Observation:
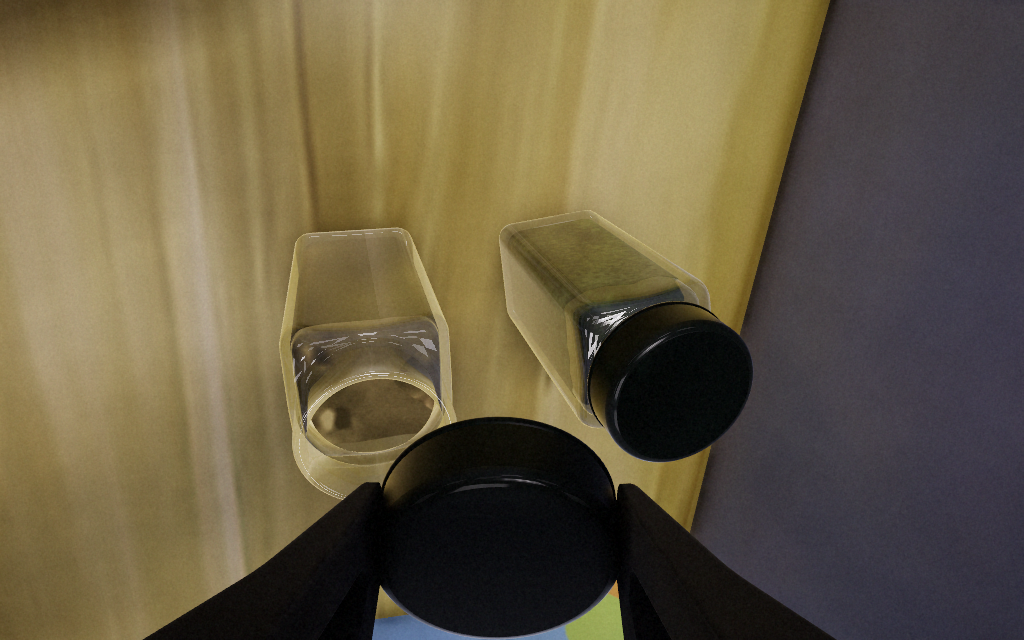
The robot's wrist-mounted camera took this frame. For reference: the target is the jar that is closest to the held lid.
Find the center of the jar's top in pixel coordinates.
[377, 440]
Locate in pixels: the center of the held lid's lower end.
[498, 506]
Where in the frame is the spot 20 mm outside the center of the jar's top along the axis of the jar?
[384, 498]
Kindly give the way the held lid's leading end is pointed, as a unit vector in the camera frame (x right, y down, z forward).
[-0.02, -0.51, 0.86]
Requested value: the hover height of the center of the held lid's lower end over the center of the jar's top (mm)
34.1
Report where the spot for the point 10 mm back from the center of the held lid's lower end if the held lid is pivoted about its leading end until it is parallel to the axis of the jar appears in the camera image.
[512, 545]
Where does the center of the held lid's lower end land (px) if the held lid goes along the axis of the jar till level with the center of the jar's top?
[462, 408]
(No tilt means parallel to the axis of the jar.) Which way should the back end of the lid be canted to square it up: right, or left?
It should be canted right.
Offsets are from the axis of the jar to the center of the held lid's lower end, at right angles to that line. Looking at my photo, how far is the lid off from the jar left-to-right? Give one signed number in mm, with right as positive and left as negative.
+20.7 mm
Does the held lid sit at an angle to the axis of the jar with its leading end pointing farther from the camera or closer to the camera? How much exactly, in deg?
3.8° closer
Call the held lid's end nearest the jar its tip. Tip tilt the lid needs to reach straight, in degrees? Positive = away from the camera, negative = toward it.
+3.8°
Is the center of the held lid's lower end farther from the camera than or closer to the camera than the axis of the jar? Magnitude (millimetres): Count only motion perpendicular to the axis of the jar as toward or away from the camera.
2.7 mm closer
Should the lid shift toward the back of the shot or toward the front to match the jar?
Toward the back
